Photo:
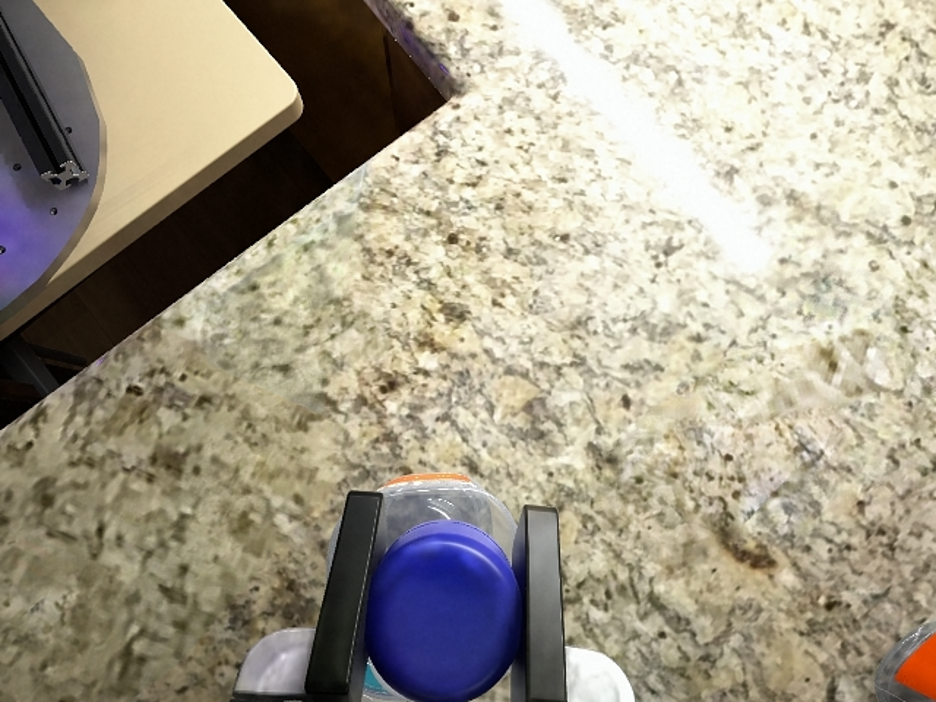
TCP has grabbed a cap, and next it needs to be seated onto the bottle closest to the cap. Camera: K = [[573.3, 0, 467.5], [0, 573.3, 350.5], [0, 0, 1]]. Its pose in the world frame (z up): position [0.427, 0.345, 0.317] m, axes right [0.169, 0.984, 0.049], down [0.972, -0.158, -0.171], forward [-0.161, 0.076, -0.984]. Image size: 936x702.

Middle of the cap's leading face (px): [444, 592]
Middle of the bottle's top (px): [421, 642]
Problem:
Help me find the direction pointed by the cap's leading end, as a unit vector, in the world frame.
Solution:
[0.00, 0.03, -1.00]
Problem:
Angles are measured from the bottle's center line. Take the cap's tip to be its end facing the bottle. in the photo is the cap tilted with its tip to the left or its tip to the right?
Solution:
right
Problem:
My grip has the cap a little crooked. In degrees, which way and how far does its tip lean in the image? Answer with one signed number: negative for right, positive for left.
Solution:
-2°
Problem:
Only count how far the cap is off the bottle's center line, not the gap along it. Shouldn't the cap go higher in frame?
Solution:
No
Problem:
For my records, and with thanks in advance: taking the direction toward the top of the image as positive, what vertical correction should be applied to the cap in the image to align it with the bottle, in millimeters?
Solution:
-12 mm
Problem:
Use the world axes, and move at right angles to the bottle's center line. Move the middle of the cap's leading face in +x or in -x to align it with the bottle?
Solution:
+x
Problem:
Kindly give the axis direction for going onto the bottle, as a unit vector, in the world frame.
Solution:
[0.00, 0.00, -1.00]
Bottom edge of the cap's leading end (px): [444, 669]
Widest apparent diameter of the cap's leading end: 150 px
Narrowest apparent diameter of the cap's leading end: 141 px
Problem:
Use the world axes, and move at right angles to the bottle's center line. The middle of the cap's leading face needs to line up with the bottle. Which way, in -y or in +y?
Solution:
-y
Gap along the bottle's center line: 7 mm
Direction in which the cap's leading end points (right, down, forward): [-0.02, 0.17, 0.99]
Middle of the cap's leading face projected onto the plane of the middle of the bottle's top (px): [444, 585]
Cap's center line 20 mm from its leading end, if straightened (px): [445, 619]
